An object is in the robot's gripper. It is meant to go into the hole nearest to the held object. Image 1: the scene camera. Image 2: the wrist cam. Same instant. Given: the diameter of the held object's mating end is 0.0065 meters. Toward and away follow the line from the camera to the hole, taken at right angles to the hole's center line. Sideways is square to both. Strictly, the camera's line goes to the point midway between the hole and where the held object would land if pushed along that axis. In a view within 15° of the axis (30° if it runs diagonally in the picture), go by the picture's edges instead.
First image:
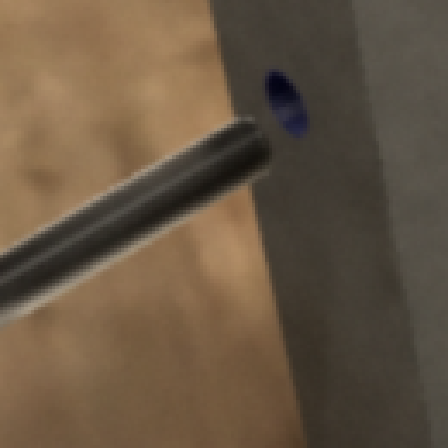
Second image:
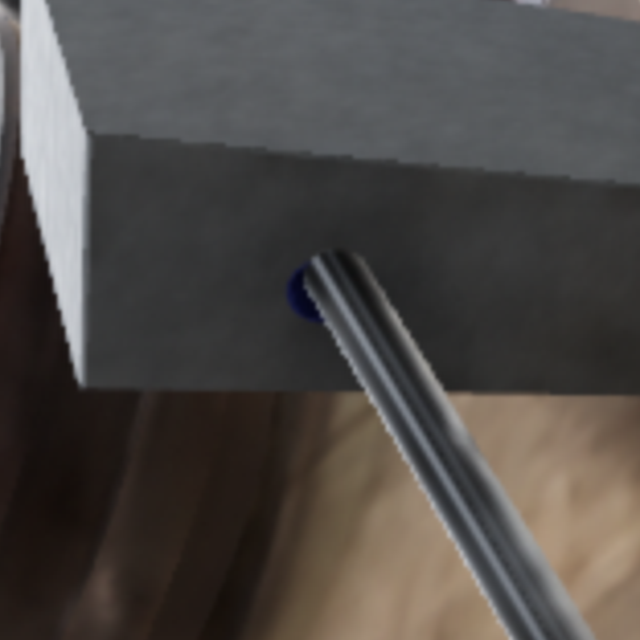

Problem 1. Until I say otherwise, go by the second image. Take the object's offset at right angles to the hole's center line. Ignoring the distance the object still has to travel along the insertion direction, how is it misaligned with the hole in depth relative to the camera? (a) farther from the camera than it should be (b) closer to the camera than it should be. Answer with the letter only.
b
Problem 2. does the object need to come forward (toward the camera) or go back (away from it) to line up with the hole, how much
back, 7 mm
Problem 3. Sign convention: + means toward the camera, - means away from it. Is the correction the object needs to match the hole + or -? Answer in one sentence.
The correction is -.
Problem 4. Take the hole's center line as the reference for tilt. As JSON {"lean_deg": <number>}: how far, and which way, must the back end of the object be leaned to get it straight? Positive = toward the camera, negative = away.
{"lean_deg": 10.5}
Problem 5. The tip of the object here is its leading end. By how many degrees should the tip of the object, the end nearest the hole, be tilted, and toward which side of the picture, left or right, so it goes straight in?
3.9° to the right
